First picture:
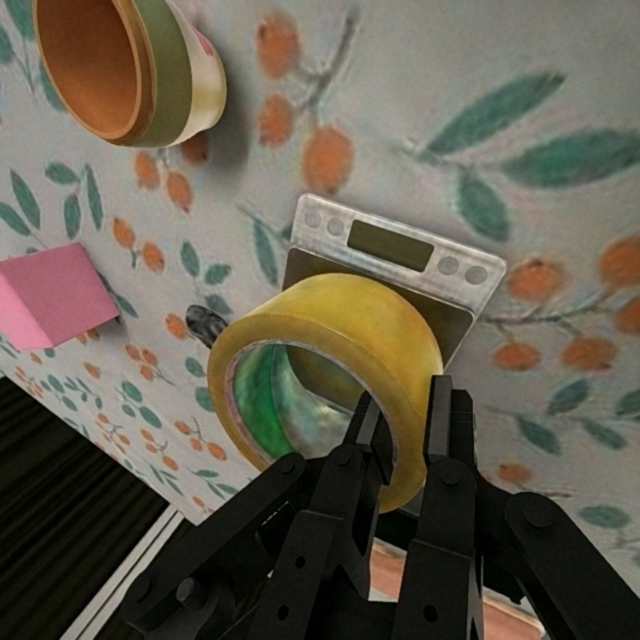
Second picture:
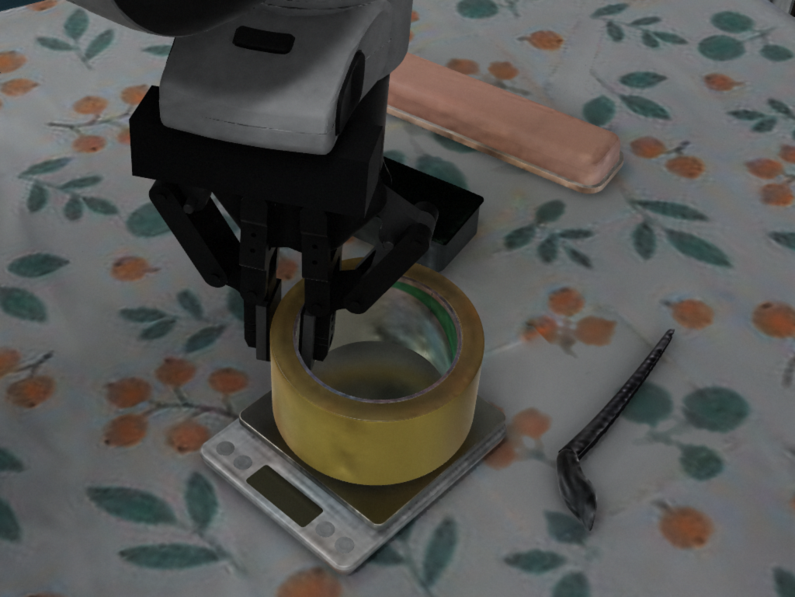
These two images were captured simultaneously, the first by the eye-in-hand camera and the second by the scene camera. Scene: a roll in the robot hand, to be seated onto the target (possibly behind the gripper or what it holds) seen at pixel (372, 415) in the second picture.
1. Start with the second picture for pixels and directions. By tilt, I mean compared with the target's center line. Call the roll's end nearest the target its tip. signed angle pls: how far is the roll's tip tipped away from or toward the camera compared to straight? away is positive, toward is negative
+5°
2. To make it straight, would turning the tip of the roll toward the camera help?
Yes
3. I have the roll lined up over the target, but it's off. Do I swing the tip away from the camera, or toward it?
Toward the camera.
